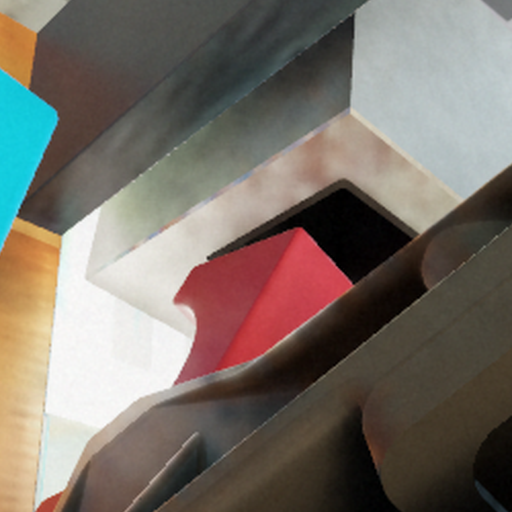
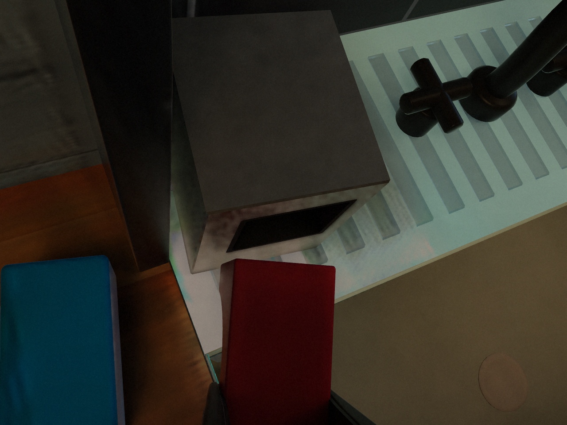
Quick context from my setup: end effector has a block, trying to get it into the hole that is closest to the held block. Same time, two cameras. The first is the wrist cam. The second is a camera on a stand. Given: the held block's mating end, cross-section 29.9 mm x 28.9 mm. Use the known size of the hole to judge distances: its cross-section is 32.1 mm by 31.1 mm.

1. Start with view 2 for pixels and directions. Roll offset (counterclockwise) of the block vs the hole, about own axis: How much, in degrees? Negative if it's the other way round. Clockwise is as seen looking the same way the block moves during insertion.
-1

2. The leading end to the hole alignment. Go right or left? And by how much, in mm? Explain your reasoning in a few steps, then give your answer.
Leading end at [274, 264], hole at [287, 227]
Gap along the axis ≈ 10.0 mm
Pushed straight in, it lands at [266, 234]
Its miss has a component of 21.7 px left
Scale that way ≈ 3.17 px/mm
Offset = 21.7 / 3.17 = 6.8 mm
Answer: 6.8 mm right

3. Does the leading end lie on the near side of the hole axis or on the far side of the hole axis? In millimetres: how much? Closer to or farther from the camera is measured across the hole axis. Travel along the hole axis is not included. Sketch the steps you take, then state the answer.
View 2: leading end at [274, 264], hole at [287, 227]
View 1: leading end at [298, 304], hole at [339, 267]
Let g be the gap along the axis, d the offset away from view 2's camera, and s the offset to the right in view 2
s ≈ -6.8 mm
In view 2 it looks 10.0 mm out along the axis: 0.97 g + 0.24 d + 0.01 s = 10.0
In view 1 it looks -6.6 mm across the axis (right is positive): -0.49 d + 0.87 s = -6.6
Solving: g = 10.0 mm, d = 1.4 mm
Answer: 1.4 mm to the far side

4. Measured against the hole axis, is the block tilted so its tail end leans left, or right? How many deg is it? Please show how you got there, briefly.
Leading end at [274, 264]
30 mm back along its center line: [268, 364]
If it were straight, that would be at [300, 362]
The difference has a component of 32.2 px left
At about 3.37 px/mm, that's 32.2 / 3.37 = 9.6 mm
Its tail end leans asin(9.6 / 30) = 19° that way, so its leading end points right
Answer: 19° left

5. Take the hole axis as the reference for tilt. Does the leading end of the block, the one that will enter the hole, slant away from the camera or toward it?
toward
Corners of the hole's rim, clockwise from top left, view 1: [217, 258], [343, 186], [463, 276], [335, 333]
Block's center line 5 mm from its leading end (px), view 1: [287, 325]
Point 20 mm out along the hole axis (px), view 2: [304, 289]
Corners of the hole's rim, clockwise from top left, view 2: [246, 221], [350, 201], [319, 232], [231, 250]
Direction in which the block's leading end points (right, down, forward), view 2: [0.06, -0.98, 0.18]
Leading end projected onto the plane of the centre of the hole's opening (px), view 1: [302, 258]
